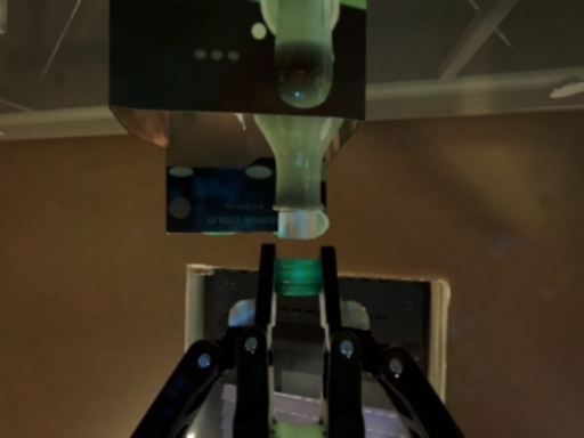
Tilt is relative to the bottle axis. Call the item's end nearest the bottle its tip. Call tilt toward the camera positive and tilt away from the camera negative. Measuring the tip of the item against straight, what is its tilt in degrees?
-11.3°
